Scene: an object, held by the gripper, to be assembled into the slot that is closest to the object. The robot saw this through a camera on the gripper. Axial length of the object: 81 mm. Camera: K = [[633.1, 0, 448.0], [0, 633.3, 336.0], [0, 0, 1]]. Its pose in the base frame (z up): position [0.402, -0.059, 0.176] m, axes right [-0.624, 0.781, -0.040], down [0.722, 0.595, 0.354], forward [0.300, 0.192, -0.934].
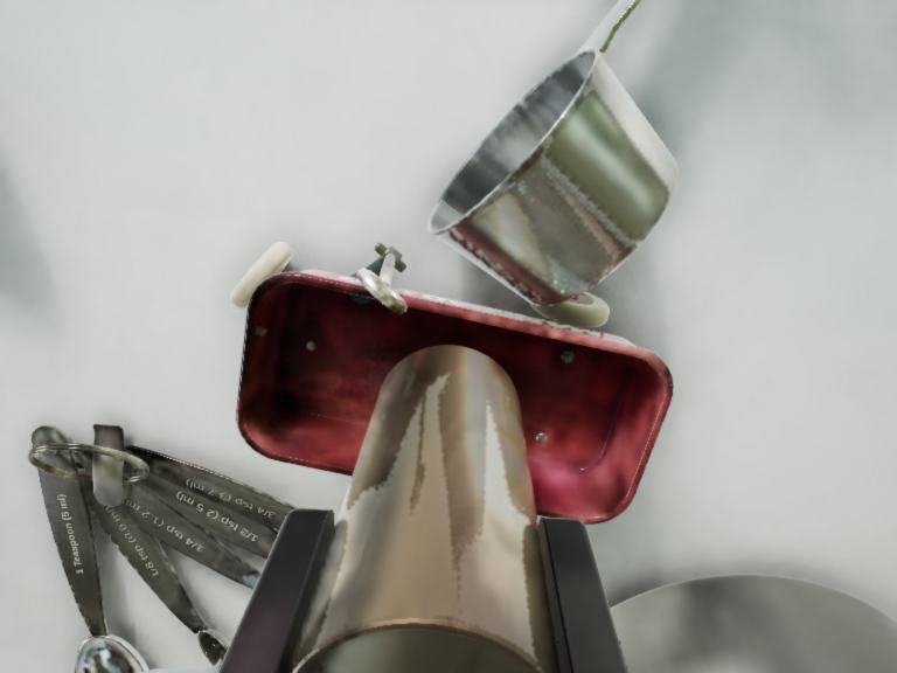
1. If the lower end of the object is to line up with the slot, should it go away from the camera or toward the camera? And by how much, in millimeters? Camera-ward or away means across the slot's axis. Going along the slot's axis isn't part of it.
0.2 mm away
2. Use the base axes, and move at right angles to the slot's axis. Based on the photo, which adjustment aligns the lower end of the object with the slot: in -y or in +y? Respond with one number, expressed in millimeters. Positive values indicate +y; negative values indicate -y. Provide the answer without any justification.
+0.3
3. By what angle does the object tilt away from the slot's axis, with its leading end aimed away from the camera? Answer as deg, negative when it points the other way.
+1
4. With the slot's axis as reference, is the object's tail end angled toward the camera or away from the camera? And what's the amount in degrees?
1 degree toward
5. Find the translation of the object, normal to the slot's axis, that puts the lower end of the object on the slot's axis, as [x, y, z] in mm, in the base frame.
[0.0, 0.3, 0.0]
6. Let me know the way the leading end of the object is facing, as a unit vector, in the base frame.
[0.01, 0.01, -1.00]
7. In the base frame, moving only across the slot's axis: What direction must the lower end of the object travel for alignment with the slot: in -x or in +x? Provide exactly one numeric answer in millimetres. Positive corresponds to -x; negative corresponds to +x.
0.0
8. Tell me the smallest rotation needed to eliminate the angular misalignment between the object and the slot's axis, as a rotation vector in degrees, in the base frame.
[-1, 1, 0]
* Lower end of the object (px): [448, 410]
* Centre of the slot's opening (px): [449, 408]
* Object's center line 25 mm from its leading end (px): [443, 468]
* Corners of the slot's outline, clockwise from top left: [259, 273], [677, 366], [616, 526], [239, 447]
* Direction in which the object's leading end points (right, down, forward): [0.04, -0.34, 0.94]
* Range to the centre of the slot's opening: 14.9 cm
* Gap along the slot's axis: 1.4 mm
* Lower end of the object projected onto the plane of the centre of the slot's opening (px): [448, 407]
